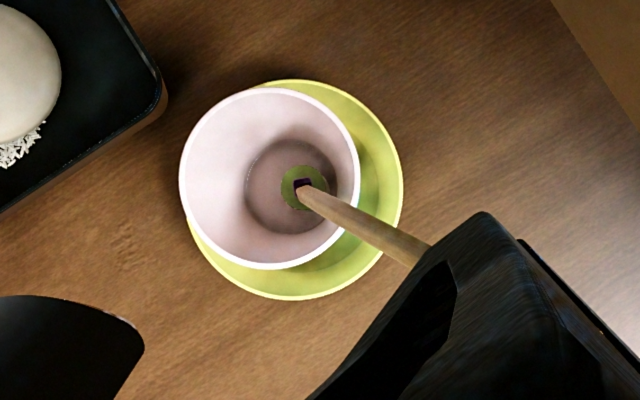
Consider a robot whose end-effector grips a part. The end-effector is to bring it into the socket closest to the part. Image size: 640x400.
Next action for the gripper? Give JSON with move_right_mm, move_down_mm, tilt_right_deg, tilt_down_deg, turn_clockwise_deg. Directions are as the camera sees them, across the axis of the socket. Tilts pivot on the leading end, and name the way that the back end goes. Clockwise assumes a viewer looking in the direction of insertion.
{"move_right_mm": -1.1, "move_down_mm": -3.1, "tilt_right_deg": -14, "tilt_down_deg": -7, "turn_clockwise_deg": 10}
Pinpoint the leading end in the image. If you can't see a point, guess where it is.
(303, 193)
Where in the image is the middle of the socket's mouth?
(302, 187)
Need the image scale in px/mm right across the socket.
2.0
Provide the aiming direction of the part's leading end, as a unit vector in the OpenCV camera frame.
[-0.17, -0.09, 0.98]
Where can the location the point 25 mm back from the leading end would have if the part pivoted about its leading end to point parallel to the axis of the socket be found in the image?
(298, 190)
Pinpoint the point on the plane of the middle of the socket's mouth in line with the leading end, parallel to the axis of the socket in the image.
(305, 193)
